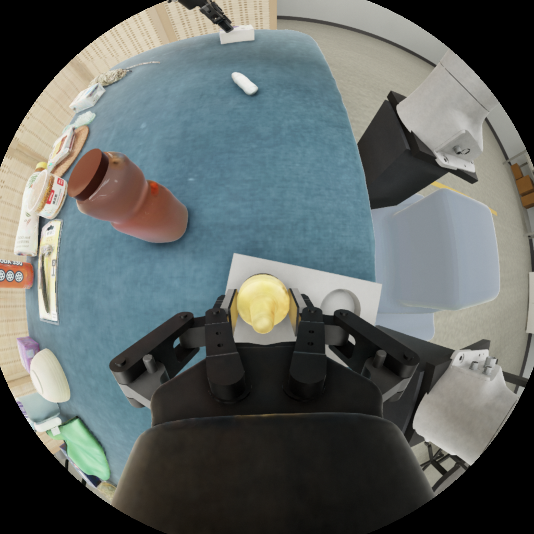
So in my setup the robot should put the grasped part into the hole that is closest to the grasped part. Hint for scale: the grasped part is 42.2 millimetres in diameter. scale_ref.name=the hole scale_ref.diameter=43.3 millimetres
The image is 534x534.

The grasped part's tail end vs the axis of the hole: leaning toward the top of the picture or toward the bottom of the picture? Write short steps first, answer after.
Leading end at [263, 298]
30 mm back along its center line: [263, 313]
If it were straight, that would be at [262, 301]
The difference has a component of 11.5 px toward the bottom of the picture
At about 1.44 px/mm, that's 11.5 / 1.44 = 8.0 mm
Its tail end leans asin(8.0 / 30) = 15° that way, so its leading end points toward the top of the picture
Final answer: down
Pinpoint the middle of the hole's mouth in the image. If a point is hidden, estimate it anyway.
[262, 297]
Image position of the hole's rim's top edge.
[262, 272]
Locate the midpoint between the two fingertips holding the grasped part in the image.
[263, 302]
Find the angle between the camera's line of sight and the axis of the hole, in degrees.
4
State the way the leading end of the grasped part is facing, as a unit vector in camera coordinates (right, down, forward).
[-0.02, -0.18, 0.98]
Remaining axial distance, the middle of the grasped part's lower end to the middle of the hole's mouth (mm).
Unclear when looking along the axis: about 4 to 23 mm. A look from the side would settle it.
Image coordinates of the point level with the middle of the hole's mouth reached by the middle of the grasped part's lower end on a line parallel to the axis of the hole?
[263, 297]
